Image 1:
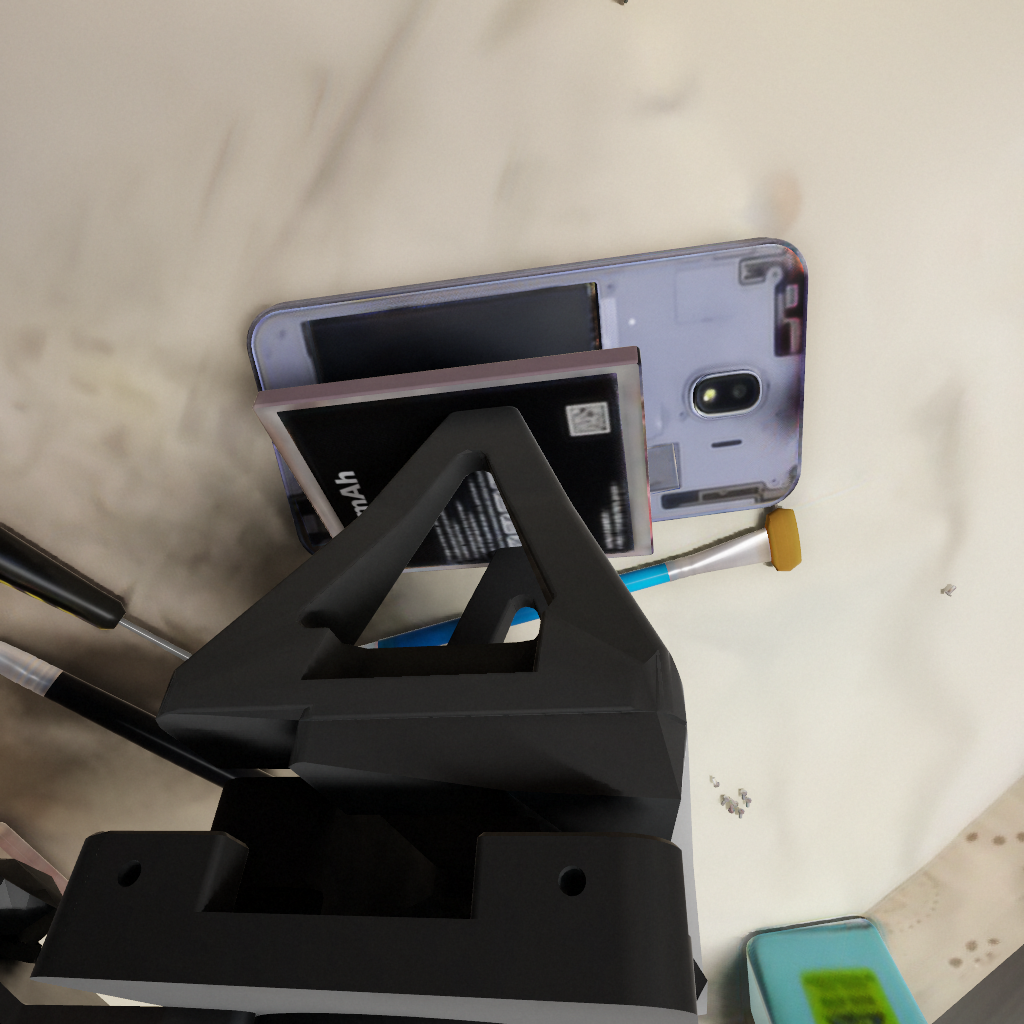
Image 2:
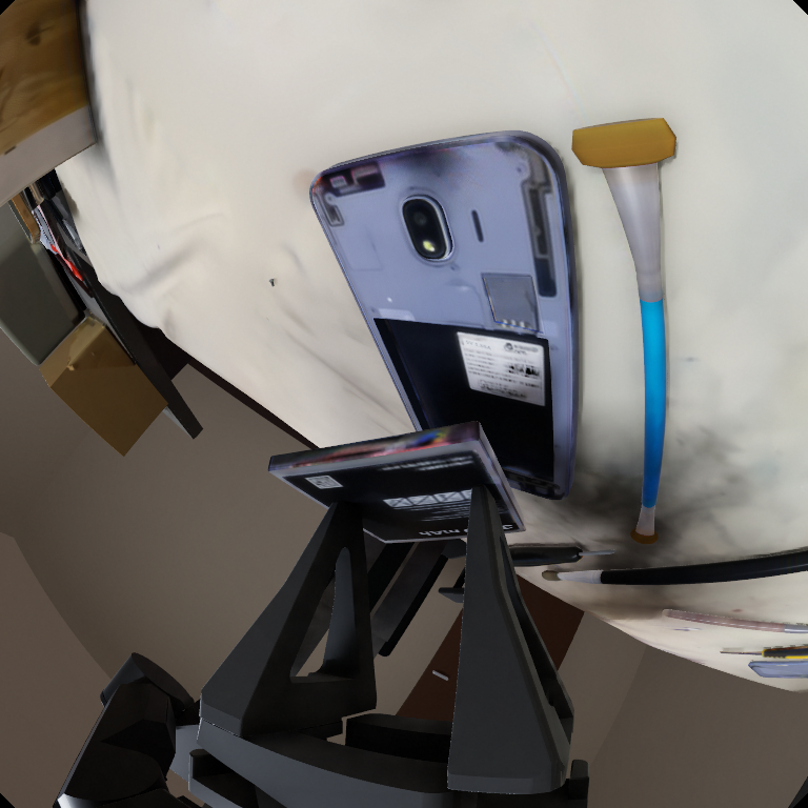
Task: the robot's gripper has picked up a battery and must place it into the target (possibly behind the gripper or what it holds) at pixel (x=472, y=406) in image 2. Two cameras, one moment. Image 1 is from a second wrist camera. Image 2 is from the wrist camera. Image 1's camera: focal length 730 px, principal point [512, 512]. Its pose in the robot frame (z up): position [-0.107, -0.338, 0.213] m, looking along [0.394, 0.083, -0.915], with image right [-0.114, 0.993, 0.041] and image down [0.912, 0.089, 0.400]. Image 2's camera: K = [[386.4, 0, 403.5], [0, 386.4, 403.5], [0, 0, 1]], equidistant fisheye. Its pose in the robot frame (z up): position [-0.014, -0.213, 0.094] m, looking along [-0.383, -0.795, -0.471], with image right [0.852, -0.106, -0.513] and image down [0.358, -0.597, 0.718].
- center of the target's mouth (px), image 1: [468, 419]
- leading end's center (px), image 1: [474, 472]
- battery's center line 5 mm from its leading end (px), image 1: [472, 488]
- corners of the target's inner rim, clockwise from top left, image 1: [302, 320], [598, 280], [615, 506], [355, 540]
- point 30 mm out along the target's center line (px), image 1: [466, 453]
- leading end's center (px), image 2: [417, 495]
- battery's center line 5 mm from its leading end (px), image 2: [416, 509]
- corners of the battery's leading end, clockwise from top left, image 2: [269, 455], [478, 419], [526, 519], [386, 533]
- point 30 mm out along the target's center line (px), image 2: [436, 468]
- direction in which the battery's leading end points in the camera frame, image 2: [0.06, -0.82, 0.57]
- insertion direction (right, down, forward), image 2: [0.51, -0.72, 0.47]
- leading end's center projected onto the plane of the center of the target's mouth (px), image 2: [472, 403]
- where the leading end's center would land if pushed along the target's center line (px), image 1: [475, 419]
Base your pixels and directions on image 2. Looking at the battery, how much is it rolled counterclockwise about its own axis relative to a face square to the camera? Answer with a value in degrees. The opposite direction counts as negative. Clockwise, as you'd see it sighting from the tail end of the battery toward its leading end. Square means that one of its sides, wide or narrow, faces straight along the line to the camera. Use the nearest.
23
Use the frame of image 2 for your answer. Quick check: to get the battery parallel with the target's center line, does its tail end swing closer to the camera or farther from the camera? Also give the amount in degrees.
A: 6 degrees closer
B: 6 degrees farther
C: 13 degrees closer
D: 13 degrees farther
B
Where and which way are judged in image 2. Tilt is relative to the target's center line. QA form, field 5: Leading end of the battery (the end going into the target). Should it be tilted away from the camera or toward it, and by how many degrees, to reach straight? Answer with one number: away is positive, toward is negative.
-6°
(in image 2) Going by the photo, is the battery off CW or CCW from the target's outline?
It's off 4° CCW.
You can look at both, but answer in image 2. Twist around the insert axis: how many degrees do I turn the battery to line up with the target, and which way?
4°, clockwise
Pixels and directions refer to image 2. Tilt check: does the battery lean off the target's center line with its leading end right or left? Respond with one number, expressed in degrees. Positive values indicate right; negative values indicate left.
-27
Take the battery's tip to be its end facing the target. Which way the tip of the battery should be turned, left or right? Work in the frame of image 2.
It should be turned to the right.
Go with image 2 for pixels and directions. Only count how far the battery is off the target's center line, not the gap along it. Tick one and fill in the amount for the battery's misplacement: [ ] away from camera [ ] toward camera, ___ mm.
Toward camera, 1.8 mm
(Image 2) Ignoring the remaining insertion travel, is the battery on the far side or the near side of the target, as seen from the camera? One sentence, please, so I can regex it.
It is on the near side.
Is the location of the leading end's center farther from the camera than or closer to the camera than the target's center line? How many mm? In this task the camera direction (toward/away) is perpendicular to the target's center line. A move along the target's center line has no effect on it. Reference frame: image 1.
0.1 mm farther
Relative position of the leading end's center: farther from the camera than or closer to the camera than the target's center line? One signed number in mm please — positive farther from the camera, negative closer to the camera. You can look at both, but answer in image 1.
0.1
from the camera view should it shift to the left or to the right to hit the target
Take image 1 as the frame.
to the left
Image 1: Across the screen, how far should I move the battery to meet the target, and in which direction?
1.9 mm to the left
